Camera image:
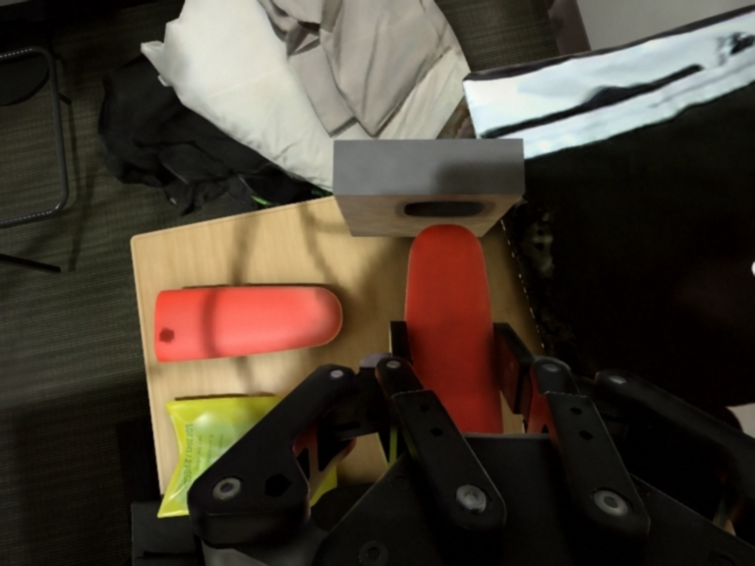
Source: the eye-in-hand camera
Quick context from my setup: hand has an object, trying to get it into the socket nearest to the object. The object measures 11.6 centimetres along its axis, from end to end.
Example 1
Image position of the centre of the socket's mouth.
[443, 209]
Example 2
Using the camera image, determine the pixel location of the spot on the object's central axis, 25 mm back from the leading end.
[445, 277]
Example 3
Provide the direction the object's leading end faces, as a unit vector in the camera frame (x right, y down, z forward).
[0.01, -0.97, 0.25]
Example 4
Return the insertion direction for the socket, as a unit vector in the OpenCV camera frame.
[0.01, -0.99, 0.12]
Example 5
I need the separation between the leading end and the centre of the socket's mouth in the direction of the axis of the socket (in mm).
8.7
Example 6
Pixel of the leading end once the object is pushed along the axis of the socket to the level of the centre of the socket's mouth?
[444, 210]
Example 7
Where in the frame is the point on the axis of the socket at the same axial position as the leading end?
[443, 227]
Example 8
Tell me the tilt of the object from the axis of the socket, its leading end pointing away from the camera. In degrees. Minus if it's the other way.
7
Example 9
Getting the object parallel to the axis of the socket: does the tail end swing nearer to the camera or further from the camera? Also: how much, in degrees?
7° further
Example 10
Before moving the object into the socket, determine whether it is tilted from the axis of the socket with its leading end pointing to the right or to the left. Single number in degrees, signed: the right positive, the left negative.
-1
